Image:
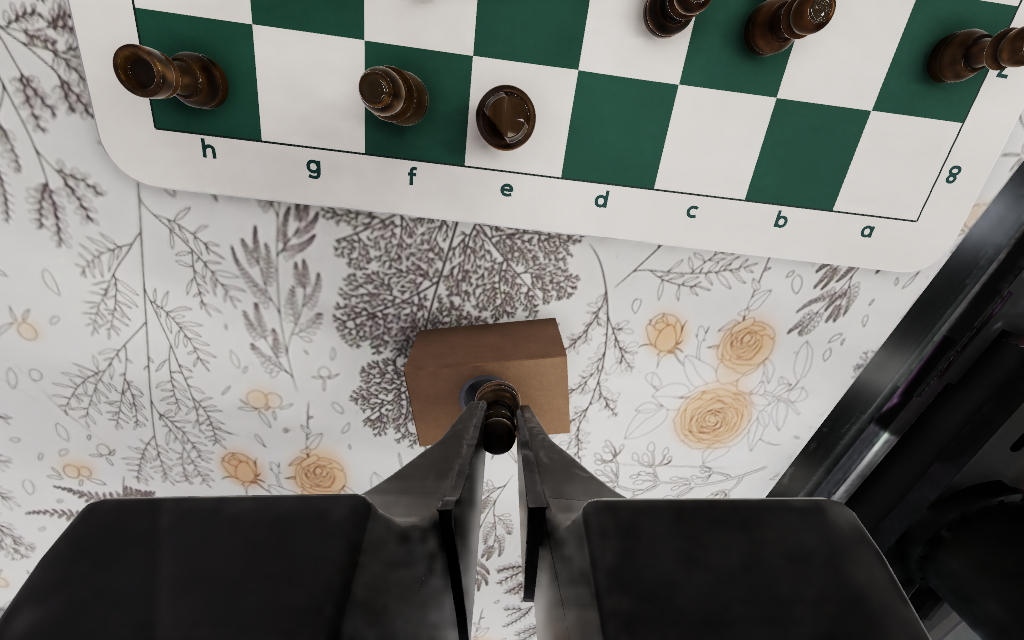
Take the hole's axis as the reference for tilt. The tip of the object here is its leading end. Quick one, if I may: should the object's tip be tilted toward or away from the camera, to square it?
Toward
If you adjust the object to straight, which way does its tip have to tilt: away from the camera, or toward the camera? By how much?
Toward the camera, 7.1 degrees
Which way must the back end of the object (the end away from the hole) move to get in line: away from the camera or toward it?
Away from the camera
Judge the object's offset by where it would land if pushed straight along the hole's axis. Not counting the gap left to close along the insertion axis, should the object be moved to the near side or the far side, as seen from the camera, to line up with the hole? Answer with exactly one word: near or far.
far
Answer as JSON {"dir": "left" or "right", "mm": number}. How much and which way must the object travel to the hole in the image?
{"dir": "left", "mm": 4.3}
